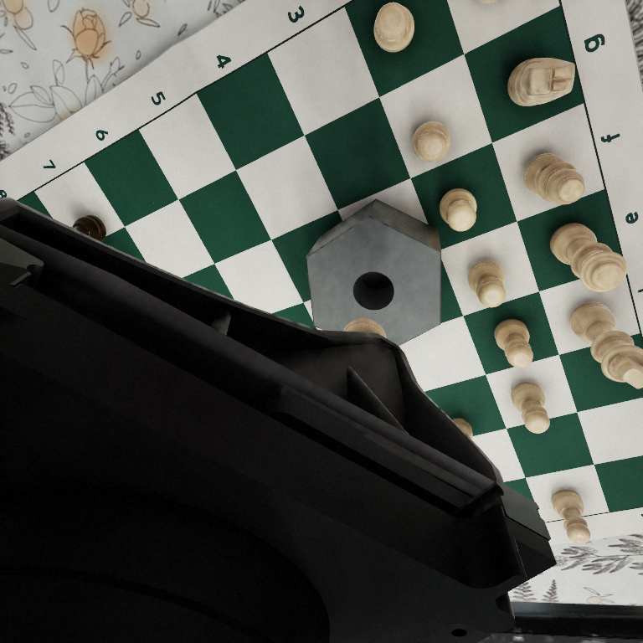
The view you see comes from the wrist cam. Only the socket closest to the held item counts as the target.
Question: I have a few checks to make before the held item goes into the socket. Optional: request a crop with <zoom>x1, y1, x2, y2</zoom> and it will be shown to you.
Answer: <zoom>320, 260, 440, 380</zoom>
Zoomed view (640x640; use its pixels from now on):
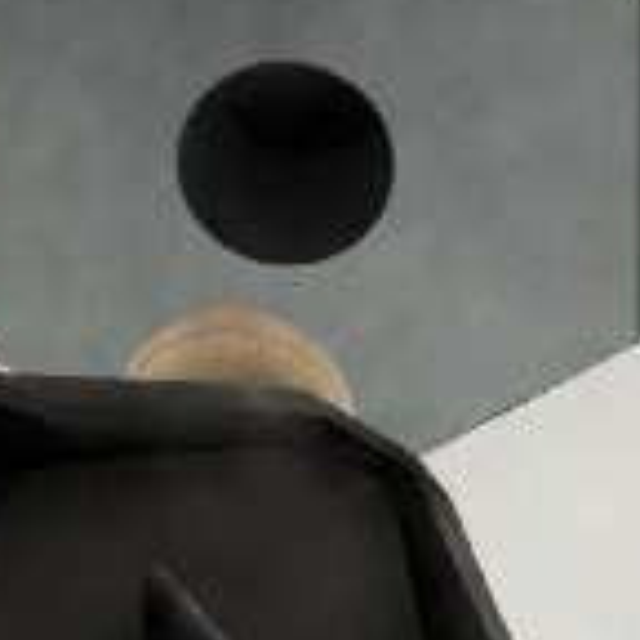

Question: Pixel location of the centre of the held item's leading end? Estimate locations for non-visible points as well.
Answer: [235, 413]

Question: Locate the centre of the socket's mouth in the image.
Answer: [284, 165]

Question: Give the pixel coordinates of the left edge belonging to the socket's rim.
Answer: [178, 142]

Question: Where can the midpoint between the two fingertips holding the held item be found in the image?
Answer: [150, 485]

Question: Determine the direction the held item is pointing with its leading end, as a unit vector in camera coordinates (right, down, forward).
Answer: [0.19, -0.44, 0.88]

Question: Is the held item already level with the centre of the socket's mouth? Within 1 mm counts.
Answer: no

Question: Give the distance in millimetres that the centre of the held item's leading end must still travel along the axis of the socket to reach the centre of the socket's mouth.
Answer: 30 mm

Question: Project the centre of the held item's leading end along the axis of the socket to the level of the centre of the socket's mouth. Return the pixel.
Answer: [271, 250]

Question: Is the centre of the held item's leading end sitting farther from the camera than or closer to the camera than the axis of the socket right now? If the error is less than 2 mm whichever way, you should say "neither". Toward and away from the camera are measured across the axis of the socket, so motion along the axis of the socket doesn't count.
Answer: farther

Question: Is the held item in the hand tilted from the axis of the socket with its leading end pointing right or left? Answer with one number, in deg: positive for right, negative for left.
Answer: 0

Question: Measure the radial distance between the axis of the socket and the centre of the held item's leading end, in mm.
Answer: 8 mm
